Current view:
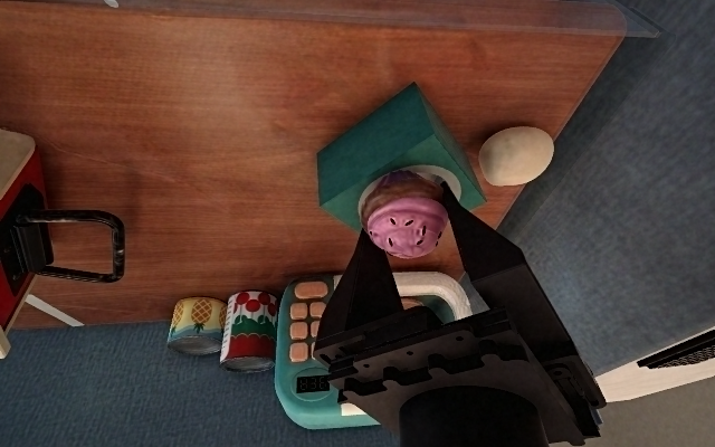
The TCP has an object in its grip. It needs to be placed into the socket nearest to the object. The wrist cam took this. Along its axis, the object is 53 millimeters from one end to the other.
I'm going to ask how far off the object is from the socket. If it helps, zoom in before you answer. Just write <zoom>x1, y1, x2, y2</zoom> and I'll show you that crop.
<zoom>260, 30, 510, 280</zoom>
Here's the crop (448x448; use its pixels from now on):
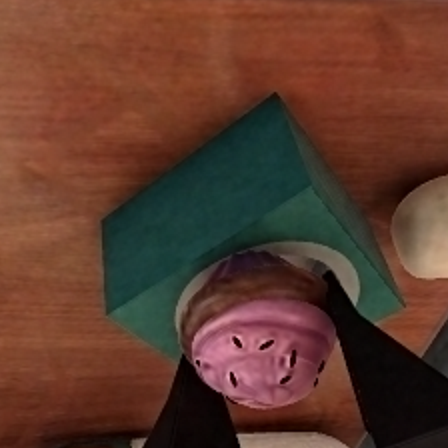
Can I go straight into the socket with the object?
Not yet. Tilt the object's rear end 2° further from the camera, pivoting on its leading end. Move the object 3.5 mm to the right and 23.3 mm further from the camera. Then guide it straight in.
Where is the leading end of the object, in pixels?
(248, 277)
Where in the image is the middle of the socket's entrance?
(266, 309)
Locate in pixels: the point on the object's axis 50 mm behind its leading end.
(272, 396)
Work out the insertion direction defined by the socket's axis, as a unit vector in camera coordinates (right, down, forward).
[-0.11, -0.79, 0.60]
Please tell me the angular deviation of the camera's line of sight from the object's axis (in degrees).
46°
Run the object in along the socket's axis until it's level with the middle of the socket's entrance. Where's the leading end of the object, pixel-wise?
(247, 271)
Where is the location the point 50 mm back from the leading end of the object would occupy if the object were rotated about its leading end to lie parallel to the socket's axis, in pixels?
(278, 398)
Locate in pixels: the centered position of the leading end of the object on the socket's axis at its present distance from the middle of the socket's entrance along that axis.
(268, 315)
